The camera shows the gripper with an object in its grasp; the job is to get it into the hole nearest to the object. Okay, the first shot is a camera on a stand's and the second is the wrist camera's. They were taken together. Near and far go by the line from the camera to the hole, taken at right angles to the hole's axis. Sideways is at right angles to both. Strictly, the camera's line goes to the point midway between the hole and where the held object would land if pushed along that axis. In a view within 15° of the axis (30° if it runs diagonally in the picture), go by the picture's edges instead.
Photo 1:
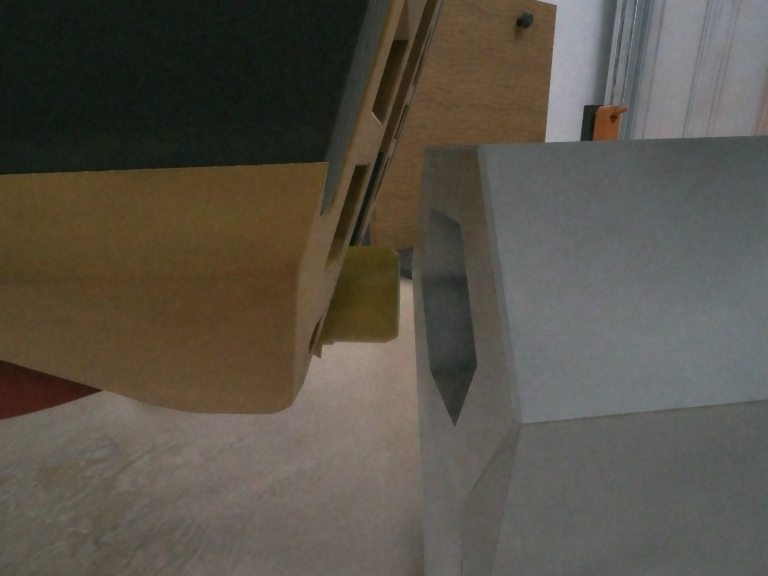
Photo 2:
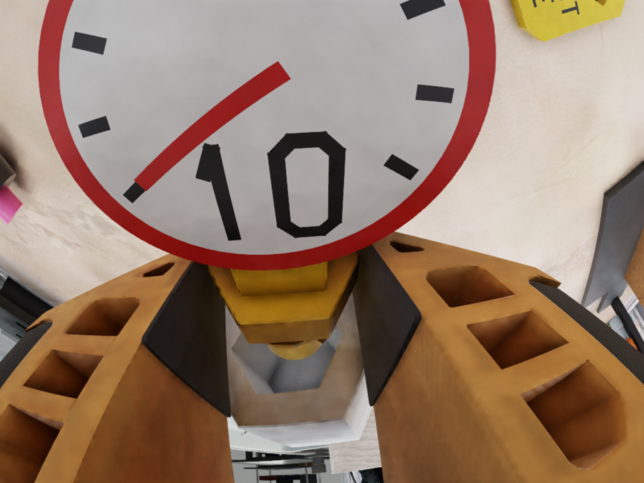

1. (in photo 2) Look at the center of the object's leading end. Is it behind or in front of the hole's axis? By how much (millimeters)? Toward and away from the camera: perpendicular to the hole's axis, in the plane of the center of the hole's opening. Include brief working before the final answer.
Photo 2: leading end at [295, 335], hole at [284, 342]
Photo 1: leading end at [399, 295], hole at [442, 311]
Let g be the gap along the axis, d the offset away from photo 2's camera, and s the offset to the right in photo 2
s ≈ 3.3 mm
In photo 2 it looks 0.0 mm out along the axis: 0.51 g + 0.86 d - 0.03 s = 0.0
In photo 1 it looks 6.4 mm out along the axis: 0.97 g - 0.01 d + 0.23 s = 6.4
Solving: g = 5.8 mm, d = -3.3 mm
=> 3.3 mm in front

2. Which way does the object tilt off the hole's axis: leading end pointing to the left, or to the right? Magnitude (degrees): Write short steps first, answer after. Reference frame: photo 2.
Leading end at [295, 335]
50 mm back along its center line: [267, 151]
If it were straight, that would be at [205, 159]
The difference has a component of 55.8 px to the right
At about 7.56 px/mm, that's 55.8 / 7.56 = 7.4 mm
Its back end leans asin(7.4 / 50) = 9° that way, so its leading end points to the left
=> 9 degrees left

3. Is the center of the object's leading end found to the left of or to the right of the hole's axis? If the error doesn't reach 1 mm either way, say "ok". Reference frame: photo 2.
Right

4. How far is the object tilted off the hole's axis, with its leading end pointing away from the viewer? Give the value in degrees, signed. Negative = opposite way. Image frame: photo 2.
6
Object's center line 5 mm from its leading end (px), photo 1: [367, 294]
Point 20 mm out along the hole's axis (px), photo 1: [305, 321]
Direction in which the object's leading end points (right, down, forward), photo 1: [1.00, 0.02, -0.06]
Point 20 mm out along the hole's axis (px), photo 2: [259, 303]
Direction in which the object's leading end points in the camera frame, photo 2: [0.00, 0.70, 0.71]
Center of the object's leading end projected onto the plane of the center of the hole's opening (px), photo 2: [300, 345]
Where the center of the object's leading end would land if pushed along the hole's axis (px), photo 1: [435, 292]

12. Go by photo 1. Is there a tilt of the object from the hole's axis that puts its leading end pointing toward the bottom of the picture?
Yes
